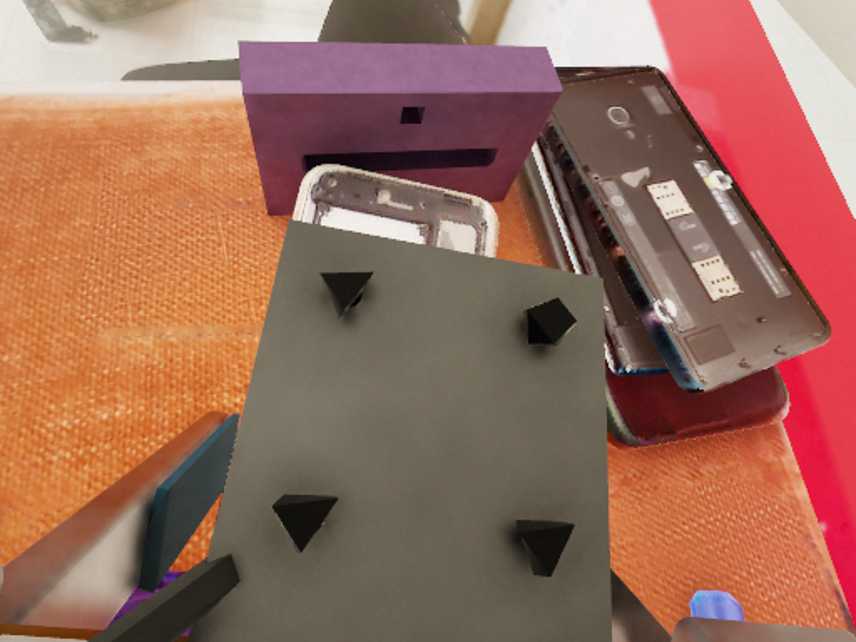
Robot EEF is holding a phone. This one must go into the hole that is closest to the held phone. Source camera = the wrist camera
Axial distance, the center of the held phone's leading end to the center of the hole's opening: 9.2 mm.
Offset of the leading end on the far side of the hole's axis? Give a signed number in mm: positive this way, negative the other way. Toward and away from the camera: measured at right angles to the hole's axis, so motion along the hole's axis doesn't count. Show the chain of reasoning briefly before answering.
Leading end at (405,184), hole at (403,160)
Gap along the axis ≈ 9.2 mm
Pushed straight in, it lands at (401,164)
Its miss has a component of 3.3 px away from the camera
Scale that way ≈ 1.73 px/mm
Offset = 3.3 / 1.73 = 1.9 mm
=> 1.9
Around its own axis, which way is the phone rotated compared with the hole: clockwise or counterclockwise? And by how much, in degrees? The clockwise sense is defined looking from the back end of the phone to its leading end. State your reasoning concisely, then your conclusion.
Across its leading end, its midline runs from (323,166) to (484,202)
Matched to the hole, that would run from (323,166) to (484,202)
So it's rolled about 0°
=> 0°
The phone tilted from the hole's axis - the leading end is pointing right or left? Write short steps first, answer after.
Leading end at (405,184)
10 mm back along its center line: (401,208)
If it were straight, that would be at (410,207)
The difference has a component of 8.8 px left
At about 2.75 px/mm, that's 8.8 / 2.75 = 3.2 mm
Its back end leans asin(3.2 / 10) = 19° that way, so its leading end points right
=> Right
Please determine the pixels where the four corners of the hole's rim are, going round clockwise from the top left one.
(301,154), (499,147), (491,166), (302,174)
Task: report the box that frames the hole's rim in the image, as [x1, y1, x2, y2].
[301, 147, 499, 174]
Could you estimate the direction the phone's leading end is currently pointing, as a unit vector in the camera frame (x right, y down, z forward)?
[0.13, -0.94, 0.32]
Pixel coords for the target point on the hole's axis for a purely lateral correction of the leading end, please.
(407,181)
